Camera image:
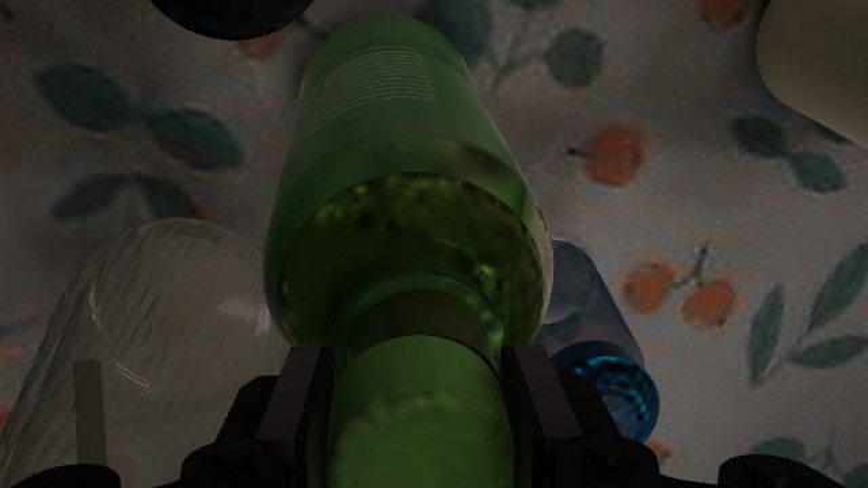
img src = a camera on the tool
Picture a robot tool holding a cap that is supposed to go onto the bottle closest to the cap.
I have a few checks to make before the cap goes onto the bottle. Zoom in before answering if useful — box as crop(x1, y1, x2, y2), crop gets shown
crop(250, 128, 610, 488)
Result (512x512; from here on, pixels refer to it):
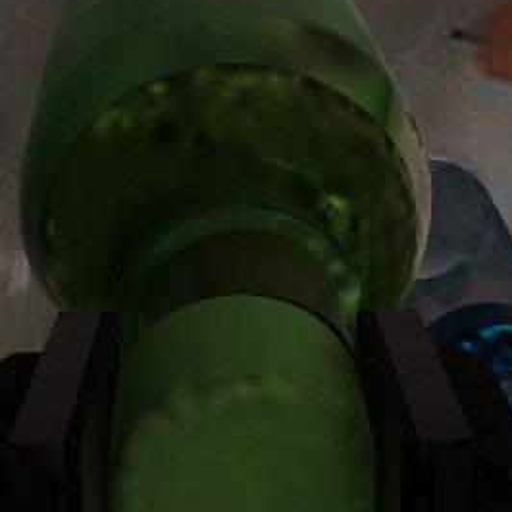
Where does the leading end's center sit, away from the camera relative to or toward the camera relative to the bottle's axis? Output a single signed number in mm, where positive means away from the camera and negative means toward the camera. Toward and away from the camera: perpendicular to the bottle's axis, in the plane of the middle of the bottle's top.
0
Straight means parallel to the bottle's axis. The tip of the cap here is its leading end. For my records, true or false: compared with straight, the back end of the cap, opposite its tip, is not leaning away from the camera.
True
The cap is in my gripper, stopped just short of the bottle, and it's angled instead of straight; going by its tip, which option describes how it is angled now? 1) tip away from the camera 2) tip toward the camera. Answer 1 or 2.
1
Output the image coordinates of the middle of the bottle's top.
(249,390)
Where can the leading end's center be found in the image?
(237,407)
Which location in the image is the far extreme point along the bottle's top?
(259,481)
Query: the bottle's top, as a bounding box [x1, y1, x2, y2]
[139, 294, 358, 480]
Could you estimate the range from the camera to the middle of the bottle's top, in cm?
16.2 cm
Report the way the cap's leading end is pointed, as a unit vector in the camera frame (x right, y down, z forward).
[-0.06, -0.34, 0.94]
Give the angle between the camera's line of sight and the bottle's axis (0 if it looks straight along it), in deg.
33.1 deg
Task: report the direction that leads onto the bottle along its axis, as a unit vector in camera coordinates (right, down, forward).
[-0.08, -0.40, 0.92]
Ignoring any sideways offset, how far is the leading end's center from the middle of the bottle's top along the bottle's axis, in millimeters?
3 mm
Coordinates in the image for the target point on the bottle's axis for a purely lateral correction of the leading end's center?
(251,403)
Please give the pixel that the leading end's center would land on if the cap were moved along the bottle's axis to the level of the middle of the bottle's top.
(236,394)
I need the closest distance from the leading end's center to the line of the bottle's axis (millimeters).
2 mm
